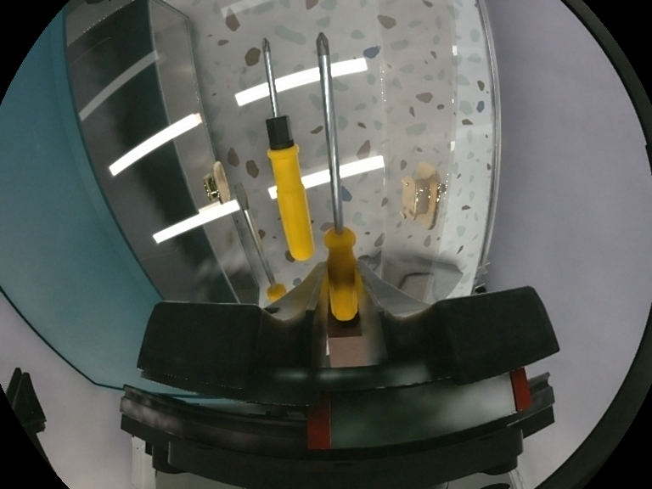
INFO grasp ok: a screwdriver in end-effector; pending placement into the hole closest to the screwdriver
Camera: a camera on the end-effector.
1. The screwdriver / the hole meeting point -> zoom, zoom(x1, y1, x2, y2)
zoom(300, 230, 420, 350)
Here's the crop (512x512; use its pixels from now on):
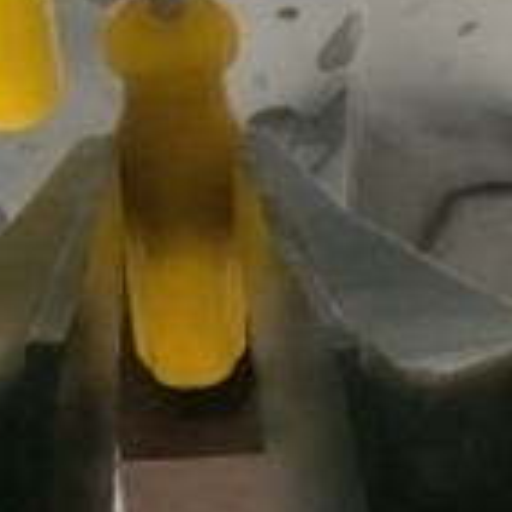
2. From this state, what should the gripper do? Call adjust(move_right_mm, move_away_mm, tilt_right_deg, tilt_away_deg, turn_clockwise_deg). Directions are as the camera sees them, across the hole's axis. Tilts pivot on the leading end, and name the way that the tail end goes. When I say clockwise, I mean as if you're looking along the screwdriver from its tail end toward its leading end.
adjust(1.8, -2.0, 1, 0, 0)
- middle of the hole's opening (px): (203, 376)
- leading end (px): (191, 350)
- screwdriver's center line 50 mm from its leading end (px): (176, 121)
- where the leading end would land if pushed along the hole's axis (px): (192, 367)
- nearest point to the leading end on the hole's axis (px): (202, 359)
